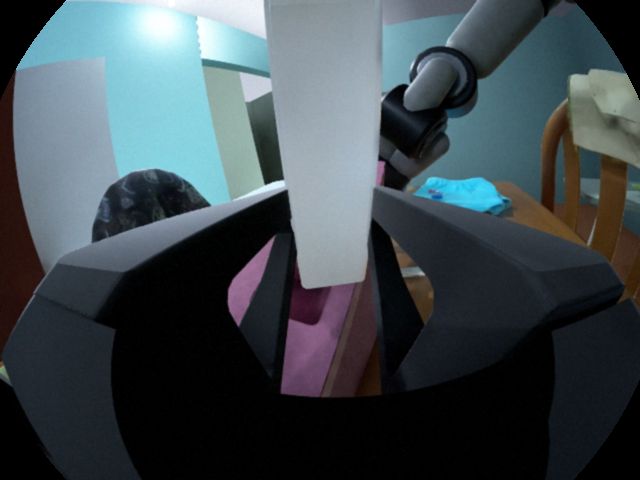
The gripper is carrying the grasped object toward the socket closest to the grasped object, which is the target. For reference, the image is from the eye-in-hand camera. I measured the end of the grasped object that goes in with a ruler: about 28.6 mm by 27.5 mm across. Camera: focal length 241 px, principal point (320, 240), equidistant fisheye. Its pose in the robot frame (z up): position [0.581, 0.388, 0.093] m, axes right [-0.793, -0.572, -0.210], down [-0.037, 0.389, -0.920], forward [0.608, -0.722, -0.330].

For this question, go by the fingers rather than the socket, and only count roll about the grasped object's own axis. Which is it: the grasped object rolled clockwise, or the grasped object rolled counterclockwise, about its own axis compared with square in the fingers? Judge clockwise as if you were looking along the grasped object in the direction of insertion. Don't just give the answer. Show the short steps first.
Across its leading end, its midline runs from (299, 266) to (358, 258)
Square in the fingers, that would run from (299, 262) to (358, 262)
So it's rolled about 11° counterclockwise
Final answer: counterclockwise
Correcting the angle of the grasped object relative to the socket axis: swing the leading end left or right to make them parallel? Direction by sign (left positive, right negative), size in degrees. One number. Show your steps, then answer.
Leading end at (329, 262)
50 mm back along its center line: (324, 159)
If it were straight, that would be at (322, 162)
The difference has a component of 3.5 px right
At about 3.02 px/mm, that's 3.5 / 3.02 = 1.2 mm
Its back end leans asin(1.2 / 50) = 1° that way, so its leading end points left
Final answer: -1
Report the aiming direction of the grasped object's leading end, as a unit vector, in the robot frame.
[0.34, -0.23, -0.91]
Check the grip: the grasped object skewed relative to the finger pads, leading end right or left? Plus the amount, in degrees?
1° right
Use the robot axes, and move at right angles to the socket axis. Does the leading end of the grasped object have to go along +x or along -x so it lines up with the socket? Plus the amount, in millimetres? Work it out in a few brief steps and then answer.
Move right ≈ -17.3 mm, along [-0.74, -0.66, -0.09]
Move farther from the camera ≈ -6.7 mm, along [0.58, -0.70, 0.42]
x: -17.3 × -0.74 + -6.7 × 0.58 = 8.9 mm
Final answer: 8.9 mm +x
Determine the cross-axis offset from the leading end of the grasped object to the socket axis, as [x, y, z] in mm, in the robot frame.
[9.0, 16.2, -1.4]
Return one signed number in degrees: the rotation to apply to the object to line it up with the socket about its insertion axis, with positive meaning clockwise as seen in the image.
27
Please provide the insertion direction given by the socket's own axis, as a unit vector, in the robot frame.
[0.34, -0.26, -0.90]
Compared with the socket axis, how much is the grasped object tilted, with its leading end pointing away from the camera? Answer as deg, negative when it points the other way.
-2
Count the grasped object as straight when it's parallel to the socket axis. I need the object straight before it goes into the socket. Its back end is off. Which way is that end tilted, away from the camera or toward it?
Away from the camera.
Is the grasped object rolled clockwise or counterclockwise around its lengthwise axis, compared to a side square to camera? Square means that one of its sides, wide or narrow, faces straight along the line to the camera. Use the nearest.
counterclockwise
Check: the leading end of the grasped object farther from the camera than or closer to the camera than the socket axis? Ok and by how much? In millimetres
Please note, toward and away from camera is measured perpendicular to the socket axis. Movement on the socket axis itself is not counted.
6.7 mm farther
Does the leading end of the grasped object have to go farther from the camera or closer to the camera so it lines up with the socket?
closer
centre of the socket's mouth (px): (294, 284)
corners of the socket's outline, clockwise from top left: (277, 251), (339, 263), (317, 326), (246, 305)
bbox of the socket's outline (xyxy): [246, 251, 339, 326]
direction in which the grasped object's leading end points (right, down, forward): [0.05, 0.74, 0.67]
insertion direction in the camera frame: [0.07, 0.71, 0.70]
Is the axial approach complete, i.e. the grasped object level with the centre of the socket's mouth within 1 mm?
no
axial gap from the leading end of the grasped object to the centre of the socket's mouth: 3.5 mm
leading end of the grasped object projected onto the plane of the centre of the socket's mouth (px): (329, 267)
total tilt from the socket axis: 2°
